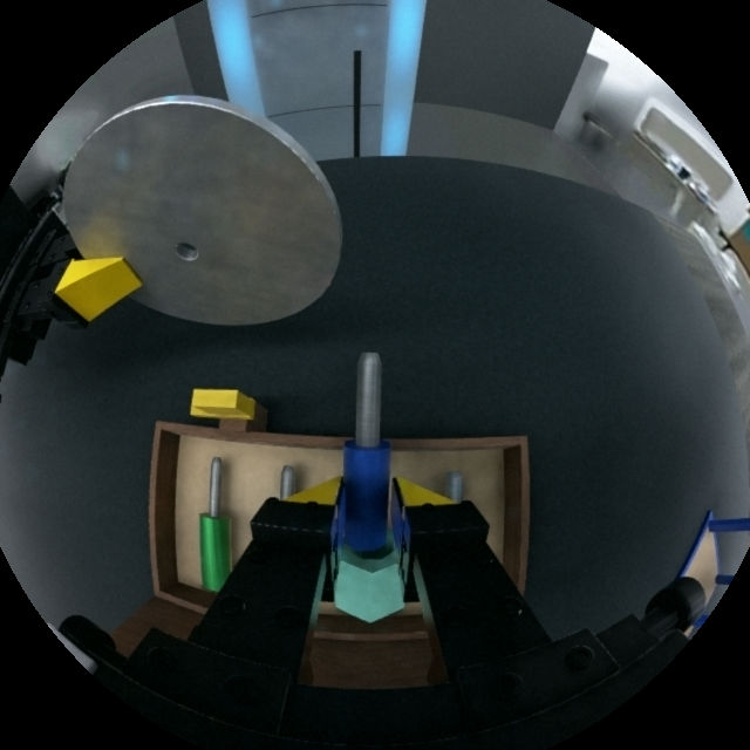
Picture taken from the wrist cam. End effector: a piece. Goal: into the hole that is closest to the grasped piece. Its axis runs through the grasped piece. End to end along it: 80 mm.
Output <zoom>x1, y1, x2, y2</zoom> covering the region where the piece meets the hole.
<zoom>260, 390, 460, 590</zoom>
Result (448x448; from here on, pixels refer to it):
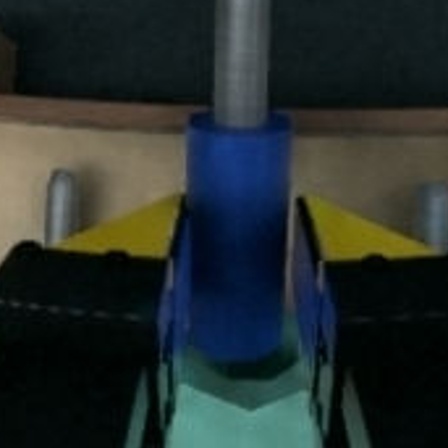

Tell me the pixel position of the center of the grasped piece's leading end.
x=234, y=334

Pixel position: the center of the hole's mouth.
x=248, y=348

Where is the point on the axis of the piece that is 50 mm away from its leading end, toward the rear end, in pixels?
x=240, y=92

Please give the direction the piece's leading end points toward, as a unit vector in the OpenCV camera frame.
[-0.03, 1.00, 0.04]

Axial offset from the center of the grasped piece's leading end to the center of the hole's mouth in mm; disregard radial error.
3 mm

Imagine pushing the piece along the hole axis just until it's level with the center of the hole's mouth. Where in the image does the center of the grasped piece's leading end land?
x=234, y=346

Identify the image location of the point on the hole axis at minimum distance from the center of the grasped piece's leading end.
x=249, y=337

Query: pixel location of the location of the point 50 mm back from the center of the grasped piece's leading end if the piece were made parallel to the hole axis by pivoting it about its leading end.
x=240, y=96

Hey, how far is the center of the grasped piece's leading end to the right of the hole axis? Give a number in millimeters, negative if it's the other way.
-3

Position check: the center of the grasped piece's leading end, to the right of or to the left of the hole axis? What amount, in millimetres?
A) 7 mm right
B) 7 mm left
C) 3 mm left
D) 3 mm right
C

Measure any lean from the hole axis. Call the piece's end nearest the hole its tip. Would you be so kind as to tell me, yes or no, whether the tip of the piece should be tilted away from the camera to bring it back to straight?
Yes

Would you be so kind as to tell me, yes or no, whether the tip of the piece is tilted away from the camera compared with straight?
No

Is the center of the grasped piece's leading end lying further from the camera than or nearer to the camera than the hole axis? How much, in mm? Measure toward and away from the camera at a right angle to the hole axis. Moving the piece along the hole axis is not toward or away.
further, 1 mm

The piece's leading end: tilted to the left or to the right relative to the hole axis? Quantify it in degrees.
0°
